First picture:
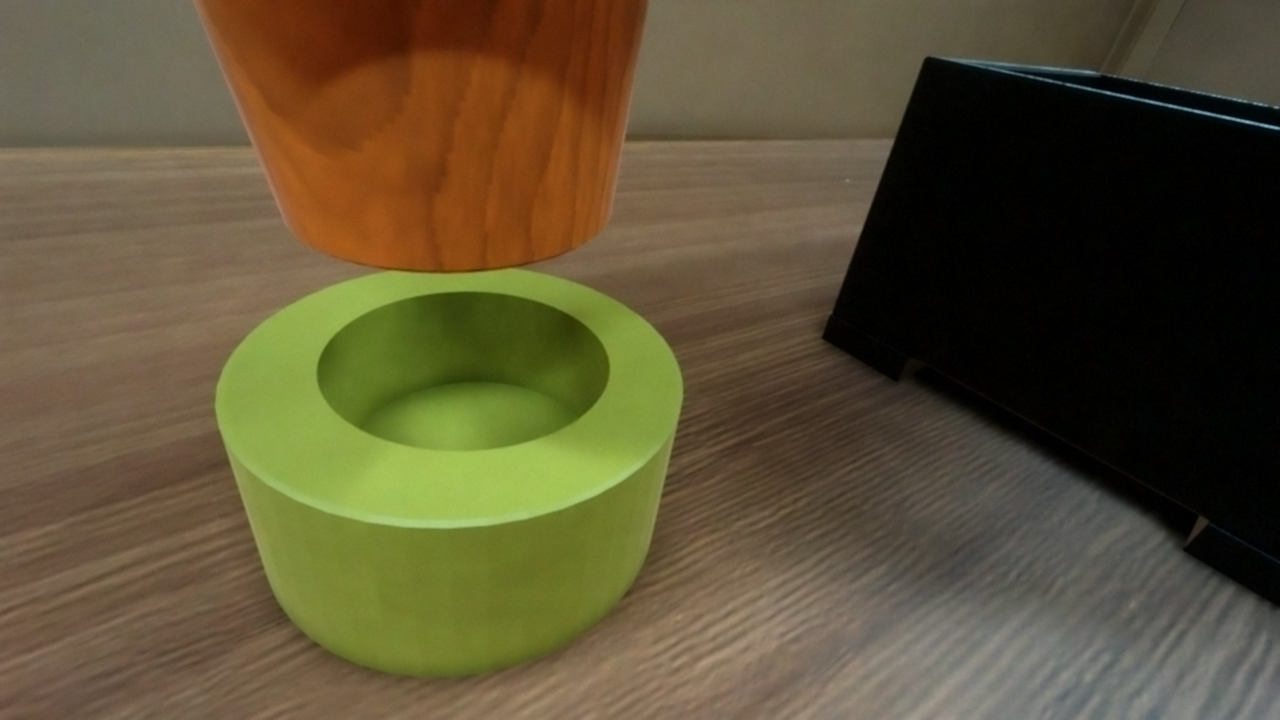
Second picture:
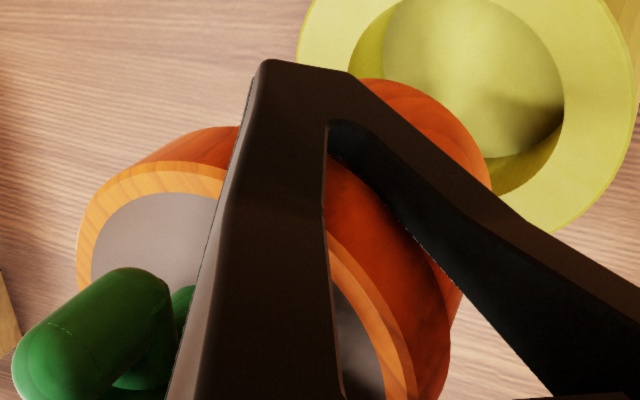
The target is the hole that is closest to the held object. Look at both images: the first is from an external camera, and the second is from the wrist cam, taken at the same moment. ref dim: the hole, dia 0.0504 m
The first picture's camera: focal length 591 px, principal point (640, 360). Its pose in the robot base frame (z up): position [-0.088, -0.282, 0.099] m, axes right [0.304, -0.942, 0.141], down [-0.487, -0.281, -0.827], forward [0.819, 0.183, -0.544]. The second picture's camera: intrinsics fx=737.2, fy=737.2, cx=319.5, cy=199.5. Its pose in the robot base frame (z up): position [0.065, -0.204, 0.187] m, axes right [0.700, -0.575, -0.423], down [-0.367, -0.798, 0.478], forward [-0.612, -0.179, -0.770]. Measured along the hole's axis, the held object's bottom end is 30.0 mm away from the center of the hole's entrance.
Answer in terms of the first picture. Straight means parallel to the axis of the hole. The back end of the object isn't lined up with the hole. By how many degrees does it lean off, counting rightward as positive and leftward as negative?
-4°
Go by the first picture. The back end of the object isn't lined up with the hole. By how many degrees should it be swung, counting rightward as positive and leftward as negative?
+4°
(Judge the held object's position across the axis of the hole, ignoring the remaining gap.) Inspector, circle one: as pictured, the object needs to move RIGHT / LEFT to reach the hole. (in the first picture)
Right
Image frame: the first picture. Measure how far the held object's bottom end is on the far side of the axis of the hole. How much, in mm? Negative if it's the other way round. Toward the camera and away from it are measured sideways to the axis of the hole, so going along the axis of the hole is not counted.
-6.4
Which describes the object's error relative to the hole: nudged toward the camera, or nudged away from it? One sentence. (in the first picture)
It's nudged toward the camera.
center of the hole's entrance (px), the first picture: (472, 356)
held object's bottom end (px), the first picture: (458, 209)
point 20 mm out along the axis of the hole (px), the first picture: (470, 255)
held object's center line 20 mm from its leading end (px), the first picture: (444, 56)
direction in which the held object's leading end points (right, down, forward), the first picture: [-0.08, 0.83, 0.56]
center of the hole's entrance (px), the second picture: (448, 103)
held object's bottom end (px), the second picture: (385, 182)
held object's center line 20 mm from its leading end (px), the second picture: (339, 229)
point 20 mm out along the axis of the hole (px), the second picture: (420, 140)
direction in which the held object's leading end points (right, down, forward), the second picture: [0.47, -0.44, 0.76]
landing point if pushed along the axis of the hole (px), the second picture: (431, 123)
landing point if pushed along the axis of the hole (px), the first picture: (463, 377)
